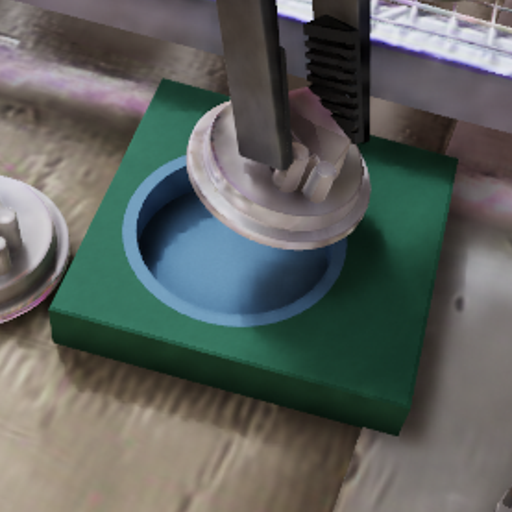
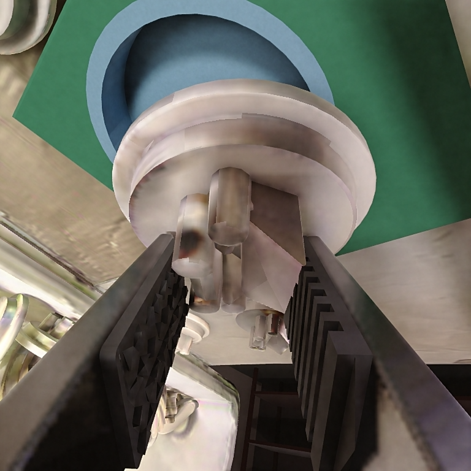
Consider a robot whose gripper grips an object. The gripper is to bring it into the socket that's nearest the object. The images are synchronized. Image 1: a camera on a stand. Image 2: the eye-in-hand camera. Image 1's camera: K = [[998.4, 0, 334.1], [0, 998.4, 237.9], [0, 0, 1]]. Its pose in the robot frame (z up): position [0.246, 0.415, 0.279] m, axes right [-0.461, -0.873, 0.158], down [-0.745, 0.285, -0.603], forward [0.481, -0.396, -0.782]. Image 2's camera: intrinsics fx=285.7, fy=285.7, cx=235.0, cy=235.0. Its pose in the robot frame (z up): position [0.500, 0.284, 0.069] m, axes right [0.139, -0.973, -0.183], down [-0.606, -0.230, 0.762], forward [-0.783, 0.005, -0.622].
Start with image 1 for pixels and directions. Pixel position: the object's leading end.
[278, 174]
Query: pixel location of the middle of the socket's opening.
[236, 231]
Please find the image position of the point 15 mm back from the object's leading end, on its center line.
[290, 147]
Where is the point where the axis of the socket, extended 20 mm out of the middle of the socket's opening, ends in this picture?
[241, 197]
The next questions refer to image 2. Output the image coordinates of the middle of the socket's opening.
[208, 146]
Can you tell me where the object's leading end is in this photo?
[242, 198]
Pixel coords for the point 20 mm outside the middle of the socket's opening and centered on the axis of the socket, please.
[192, 184]
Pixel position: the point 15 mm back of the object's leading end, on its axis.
[240, 243]
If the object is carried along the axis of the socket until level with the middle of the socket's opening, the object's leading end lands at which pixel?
[254, 150]
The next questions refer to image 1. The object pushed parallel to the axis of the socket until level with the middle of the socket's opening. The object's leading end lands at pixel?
[271, 215]
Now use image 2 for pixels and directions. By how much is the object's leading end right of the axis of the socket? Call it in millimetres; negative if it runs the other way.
+15
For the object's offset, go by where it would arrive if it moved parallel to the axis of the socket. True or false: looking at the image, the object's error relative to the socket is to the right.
True
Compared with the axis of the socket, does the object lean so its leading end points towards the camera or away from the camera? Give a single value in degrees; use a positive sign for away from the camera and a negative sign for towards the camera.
-3
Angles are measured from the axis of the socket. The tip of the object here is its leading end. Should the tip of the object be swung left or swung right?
It should be swung right.
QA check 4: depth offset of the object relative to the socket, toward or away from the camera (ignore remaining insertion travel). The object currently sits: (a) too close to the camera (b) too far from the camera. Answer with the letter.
a
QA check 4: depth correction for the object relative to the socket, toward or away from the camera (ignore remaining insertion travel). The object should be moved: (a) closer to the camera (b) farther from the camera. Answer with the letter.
b
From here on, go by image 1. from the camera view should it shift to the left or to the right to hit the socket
to the left
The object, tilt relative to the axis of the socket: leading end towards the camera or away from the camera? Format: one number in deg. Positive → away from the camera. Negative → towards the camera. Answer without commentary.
-1
